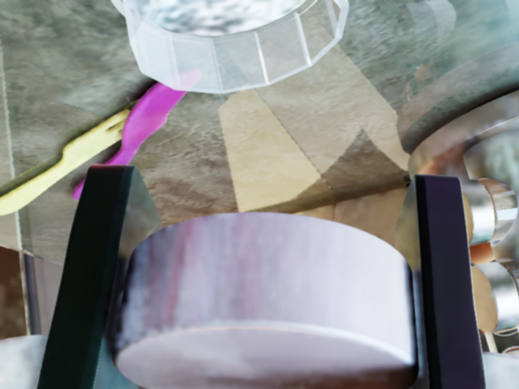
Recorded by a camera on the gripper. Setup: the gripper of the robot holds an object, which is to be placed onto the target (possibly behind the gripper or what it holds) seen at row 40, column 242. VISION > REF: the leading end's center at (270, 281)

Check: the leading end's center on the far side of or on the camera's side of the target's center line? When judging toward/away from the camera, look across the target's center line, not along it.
Far side

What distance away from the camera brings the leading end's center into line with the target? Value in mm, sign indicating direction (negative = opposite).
-1.7

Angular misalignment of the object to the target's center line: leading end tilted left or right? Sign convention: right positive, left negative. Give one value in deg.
+14

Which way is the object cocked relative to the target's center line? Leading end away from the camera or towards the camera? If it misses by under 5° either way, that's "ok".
Away

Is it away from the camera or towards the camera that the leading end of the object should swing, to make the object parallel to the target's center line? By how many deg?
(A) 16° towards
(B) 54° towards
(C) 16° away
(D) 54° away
A

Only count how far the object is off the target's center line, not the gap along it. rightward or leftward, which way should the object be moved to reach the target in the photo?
rightward

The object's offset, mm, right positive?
-3.6 mm

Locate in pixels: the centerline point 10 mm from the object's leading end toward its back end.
(267, 344)

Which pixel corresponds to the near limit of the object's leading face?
(264, 210)

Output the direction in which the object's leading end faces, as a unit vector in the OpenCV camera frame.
[0.04, -0.86, 0.50]

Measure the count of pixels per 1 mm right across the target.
5.9

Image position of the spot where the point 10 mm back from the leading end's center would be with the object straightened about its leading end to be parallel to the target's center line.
(284, 346)

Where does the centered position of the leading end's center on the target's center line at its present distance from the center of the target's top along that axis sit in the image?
(293, 274)

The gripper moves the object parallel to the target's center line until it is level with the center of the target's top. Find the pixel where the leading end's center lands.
(222, 50)
